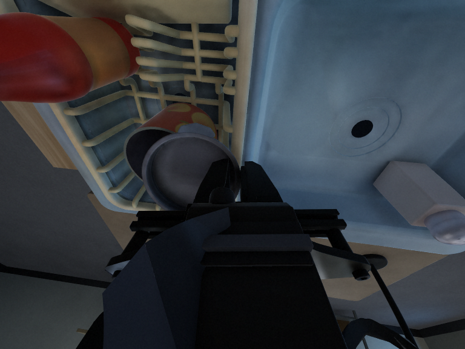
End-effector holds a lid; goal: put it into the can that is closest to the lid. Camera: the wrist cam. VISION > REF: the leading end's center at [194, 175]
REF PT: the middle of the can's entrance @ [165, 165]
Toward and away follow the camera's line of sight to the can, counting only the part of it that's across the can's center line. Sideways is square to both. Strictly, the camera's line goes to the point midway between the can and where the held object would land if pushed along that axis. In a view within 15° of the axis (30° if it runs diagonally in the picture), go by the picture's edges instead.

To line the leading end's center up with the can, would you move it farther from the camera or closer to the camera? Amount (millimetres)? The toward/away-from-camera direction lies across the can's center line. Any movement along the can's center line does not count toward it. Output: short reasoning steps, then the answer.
Leading end at [194, 175], can at [165, 165]
Gap along the axis ≈ 9.8 mm
Pushed straight in, it lands at [198, 167]
Its miss has a component of 14.2 px closer to the camera
Scale that way ≈ 0.96 px/mm
Offset = 14.2 / 0.96 = 14.8 mm
Answer: farther, 14.8 mm
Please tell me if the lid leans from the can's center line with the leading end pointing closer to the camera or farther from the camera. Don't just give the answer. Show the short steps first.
If it were straight, the lid would be seen about 44° from end-on
It's seen about 28° from end-on
Its tail end leans 44 - 28 = 16° closer to the camera, so its leading end points farther from the camera
Answer: farther
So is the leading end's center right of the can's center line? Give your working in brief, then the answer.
Leading end at [194, 175], can at [165, 165]
Gap along the axis ≈ 9.8 mm
Pushed straight in, it lands at [198, 167]
Its miss has a component of 29.1 px right
Scale that way ≈ 1.36 px/mm
Offset = 29.1 / 1.36 = 21.4 mm
Answer: yes
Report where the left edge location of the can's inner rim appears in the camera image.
[126, 144]
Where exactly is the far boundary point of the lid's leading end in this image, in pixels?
[176, 204]
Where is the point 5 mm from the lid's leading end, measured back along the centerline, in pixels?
[193, 178]
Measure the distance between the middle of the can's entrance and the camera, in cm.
14.1 cm
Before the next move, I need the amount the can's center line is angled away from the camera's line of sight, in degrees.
45°
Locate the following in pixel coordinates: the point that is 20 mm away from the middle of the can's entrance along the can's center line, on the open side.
[153, 182]
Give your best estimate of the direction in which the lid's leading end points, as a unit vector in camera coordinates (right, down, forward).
[-0.03, -0.44, 0.90]
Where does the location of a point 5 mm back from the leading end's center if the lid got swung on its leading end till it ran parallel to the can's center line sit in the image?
[192, 179]
